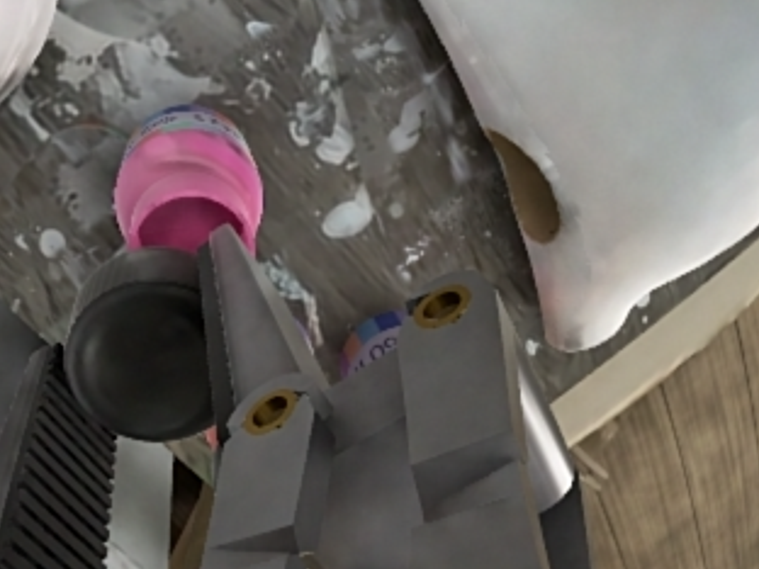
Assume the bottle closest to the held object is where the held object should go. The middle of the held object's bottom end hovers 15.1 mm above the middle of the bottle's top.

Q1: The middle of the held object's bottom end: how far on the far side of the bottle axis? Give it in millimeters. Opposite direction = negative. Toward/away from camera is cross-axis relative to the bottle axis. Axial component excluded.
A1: 11

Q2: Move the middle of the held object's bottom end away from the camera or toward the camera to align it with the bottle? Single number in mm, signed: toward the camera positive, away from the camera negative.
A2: 11

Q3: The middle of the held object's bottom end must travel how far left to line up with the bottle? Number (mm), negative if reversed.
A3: -7

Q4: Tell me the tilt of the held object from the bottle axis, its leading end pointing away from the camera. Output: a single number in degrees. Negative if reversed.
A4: -1

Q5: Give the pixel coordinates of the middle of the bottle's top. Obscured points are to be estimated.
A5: (191, 252)

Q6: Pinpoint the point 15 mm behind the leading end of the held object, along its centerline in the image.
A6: (157, 363)

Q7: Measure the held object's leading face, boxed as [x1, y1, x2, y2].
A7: [72, 245, 244, 399]

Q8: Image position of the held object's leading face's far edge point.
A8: (159, 399)

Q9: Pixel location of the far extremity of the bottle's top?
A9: (190, 311)

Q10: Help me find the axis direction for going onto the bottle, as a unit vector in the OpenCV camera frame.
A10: [-0.03, -0.45, 0.89]

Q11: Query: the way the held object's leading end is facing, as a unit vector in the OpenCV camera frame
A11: [-0.04, -0.46, 0.89]

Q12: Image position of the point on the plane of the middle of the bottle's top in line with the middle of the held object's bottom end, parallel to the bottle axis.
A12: (159, 296)

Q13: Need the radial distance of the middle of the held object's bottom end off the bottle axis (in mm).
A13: 13 mm
